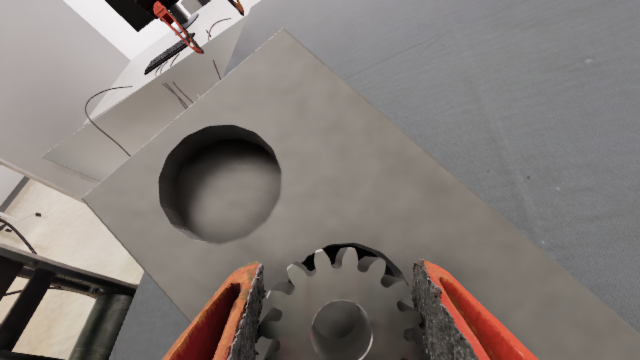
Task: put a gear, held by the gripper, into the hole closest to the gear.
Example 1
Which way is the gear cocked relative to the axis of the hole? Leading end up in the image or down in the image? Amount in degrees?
1.3 deg up
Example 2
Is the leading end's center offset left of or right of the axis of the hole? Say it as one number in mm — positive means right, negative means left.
-5.1
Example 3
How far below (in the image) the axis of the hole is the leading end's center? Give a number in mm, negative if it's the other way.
-0.2
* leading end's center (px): (335, 313)
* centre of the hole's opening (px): (348, 310)
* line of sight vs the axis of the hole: 9.9 deg
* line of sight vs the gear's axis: 10.6 deg
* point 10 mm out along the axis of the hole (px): (351, 315)
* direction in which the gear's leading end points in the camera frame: [-0.02, 0.22, 0.98]
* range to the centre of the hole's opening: 12.1 cm
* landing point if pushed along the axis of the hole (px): (333, 310)
